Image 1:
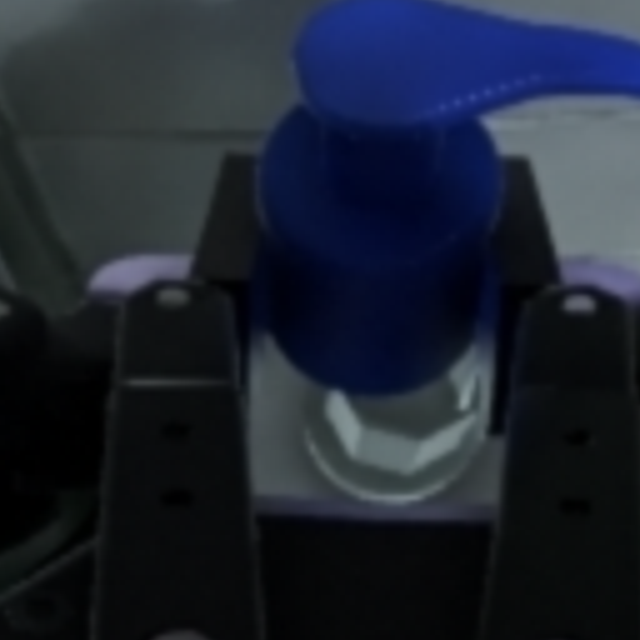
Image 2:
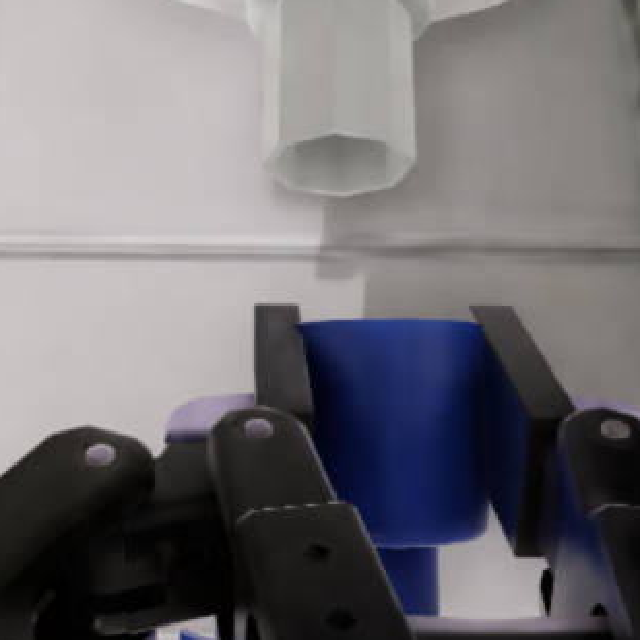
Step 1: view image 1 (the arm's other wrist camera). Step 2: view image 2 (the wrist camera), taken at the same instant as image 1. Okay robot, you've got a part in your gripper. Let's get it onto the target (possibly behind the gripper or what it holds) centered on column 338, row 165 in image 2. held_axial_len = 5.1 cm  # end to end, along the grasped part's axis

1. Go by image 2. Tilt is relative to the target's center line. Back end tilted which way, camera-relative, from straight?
Away from the camera.
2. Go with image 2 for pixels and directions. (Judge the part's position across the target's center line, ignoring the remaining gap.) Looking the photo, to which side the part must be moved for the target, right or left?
Left
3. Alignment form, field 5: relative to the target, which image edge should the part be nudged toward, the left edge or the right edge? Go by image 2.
Left edge
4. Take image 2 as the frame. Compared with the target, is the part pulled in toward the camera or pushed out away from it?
Pushed out
